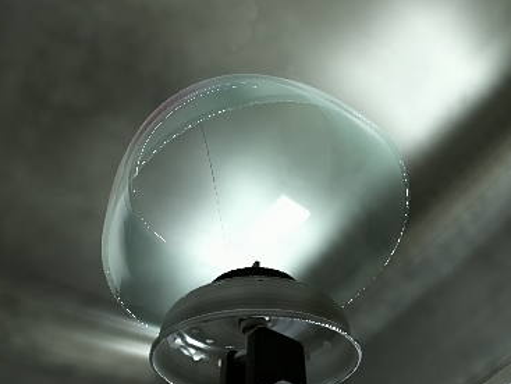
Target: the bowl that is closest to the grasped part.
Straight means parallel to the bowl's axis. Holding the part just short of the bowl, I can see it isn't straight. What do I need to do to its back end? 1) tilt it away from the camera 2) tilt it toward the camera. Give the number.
2

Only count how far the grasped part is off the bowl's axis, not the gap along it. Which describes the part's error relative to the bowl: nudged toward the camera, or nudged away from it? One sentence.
It's nudged toward the camera.

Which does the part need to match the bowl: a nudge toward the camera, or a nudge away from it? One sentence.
It needs a nudge away from the camera.

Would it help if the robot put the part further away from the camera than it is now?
Yes

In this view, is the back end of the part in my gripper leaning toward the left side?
Yes

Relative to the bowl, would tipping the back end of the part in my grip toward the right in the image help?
Yes

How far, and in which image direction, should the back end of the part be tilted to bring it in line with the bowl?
16° to the right

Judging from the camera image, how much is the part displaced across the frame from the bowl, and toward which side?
8.6 mm toward the left

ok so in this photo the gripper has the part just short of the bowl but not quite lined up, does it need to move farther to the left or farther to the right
farther to the right

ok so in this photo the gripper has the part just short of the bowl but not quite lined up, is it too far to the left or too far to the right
too far to the left
